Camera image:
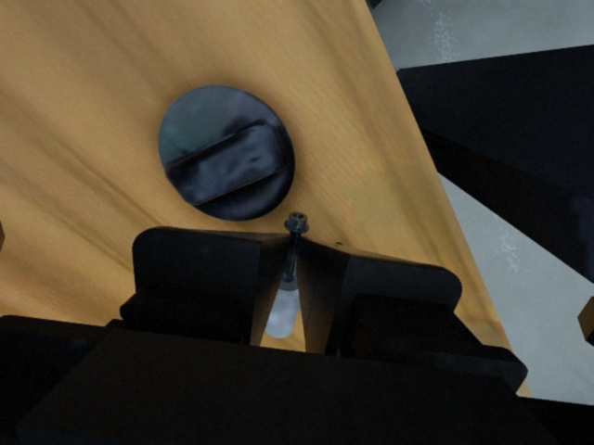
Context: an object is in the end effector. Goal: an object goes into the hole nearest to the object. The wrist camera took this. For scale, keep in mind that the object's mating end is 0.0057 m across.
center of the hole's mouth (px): (287, 277)
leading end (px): (288, 271)
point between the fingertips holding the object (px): (295, 241)
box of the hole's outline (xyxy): [280, 272, 294, 282]
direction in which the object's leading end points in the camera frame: [-0.15, 0.87, 0.47]
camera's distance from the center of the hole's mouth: 13.6 cm
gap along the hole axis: 2.7 mm
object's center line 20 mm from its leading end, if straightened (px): (293, 244)
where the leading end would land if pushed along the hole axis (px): (288, 275)
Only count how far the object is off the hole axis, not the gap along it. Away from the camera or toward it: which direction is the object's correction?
Toward the camera.
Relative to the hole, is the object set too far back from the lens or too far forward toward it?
Too far back from the lens, 1.9 mm.
